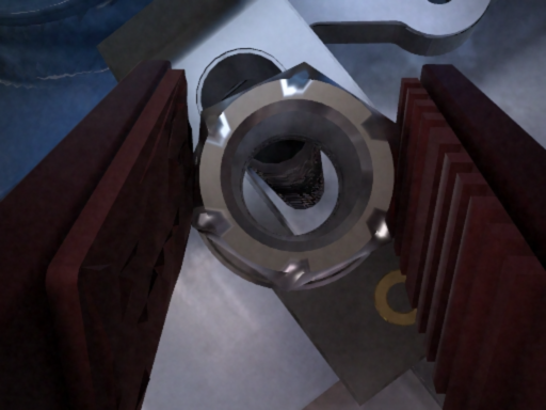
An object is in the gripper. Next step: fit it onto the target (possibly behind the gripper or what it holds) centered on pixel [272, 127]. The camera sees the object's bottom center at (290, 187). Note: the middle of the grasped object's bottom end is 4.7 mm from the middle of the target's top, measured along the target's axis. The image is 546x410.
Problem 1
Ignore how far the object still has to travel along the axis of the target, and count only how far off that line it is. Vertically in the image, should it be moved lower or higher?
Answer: Higher

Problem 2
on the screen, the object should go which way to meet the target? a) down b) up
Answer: b

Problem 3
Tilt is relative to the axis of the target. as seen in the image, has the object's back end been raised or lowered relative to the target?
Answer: it's been lowered.

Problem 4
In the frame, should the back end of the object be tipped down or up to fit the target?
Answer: up

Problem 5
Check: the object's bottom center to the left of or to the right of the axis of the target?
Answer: right

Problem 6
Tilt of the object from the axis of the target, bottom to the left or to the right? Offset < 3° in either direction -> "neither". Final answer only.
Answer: left

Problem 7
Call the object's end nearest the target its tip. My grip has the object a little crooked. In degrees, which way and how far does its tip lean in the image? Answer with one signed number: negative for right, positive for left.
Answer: 6°

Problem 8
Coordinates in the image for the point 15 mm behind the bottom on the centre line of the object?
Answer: (293, 181)

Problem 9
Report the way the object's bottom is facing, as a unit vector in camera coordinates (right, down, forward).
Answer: [0.00, 0.03, 1.00]

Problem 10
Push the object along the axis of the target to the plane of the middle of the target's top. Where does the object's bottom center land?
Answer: (292, 190)
